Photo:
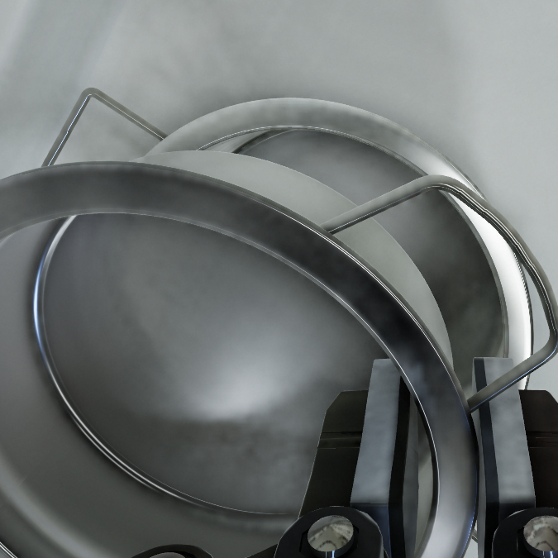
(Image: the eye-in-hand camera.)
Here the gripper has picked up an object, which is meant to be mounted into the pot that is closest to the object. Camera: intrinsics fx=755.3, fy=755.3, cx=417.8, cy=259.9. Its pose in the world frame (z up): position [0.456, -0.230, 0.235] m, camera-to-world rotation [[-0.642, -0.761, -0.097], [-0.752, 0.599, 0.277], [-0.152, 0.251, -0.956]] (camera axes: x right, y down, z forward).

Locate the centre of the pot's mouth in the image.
(300, 334)
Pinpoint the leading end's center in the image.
(237, 357)
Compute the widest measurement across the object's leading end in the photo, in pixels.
440
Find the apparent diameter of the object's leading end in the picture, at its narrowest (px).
349
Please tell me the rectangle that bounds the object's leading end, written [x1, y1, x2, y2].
[32, 149, 452, 522]
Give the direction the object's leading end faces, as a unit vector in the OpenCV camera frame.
[0.14, -0.43, 0.89]
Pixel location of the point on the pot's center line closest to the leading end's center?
(275, 362)
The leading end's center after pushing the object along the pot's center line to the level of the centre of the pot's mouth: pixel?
(265, 330)
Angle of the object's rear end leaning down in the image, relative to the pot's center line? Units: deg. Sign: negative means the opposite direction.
10.7
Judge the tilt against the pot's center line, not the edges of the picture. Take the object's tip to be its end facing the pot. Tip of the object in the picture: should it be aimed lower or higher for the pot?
lower
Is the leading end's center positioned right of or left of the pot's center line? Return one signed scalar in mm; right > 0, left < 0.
-8
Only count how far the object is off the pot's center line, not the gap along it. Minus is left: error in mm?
-8 mm
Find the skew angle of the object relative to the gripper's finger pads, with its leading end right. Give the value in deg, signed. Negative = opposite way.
5.8
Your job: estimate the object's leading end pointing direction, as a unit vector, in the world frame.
[0.15, -0.11, -0.98]
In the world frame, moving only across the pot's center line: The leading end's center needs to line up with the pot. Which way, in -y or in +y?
-y
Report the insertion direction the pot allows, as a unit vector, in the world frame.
[0.00, 0.00, -1.00]
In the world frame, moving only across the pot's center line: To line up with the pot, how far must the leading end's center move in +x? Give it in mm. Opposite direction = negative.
-5
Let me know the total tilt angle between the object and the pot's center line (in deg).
10.7
